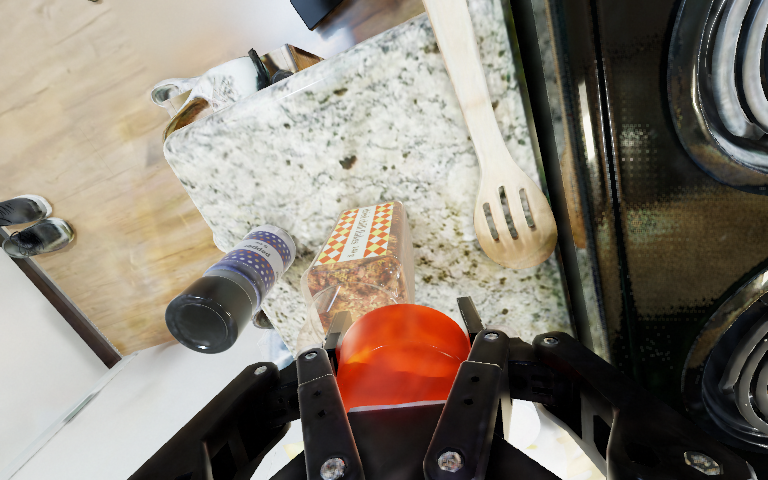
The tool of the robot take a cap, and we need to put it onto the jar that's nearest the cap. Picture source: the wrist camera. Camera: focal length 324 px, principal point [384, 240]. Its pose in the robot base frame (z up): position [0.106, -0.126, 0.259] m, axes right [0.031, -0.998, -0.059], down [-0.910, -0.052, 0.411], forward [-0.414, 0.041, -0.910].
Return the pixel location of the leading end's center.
[404, 355]
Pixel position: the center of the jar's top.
[349, 354]
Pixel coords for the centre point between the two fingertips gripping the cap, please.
[404, 318]
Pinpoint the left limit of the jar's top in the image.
[295, 348]
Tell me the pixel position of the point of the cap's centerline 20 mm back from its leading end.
[406, 393]
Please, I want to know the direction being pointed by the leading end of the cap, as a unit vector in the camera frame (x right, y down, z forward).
[0.04, -0.42, 0.91]
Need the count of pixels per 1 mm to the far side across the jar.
1.6
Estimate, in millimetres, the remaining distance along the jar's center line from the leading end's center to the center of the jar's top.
3.3 mm
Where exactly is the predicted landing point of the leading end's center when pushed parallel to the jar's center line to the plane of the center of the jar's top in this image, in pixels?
[404, 350]
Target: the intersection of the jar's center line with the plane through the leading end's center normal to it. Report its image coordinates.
[348, 360]
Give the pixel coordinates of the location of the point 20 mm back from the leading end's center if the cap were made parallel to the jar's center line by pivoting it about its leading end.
[404, 393]
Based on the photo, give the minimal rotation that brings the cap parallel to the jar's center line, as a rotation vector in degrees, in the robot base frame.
[-1, 0, 0]
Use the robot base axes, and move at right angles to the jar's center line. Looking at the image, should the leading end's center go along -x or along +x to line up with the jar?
-x
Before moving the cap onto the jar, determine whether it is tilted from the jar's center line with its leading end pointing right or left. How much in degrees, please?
left, 1.4°
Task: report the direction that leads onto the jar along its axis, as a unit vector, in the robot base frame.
[0.00, 0.00, -1.00]
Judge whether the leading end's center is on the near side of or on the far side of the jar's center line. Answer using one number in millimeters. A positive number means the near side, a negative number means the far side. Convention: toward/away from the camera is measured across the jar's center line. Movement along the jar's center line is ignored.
+6.4
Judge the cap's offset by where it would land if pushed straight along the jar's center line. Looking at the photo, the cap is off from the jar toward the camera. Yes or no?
Yes
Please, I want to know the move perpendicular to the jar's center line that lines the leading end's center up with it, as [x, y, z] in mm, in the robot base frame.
[-4.9, 25.2, 0.0]
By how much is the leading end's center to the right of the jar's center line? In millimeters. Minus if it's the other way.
+24.9
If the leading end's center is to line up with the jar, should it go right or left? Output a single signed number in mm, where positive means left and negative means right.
+24.9
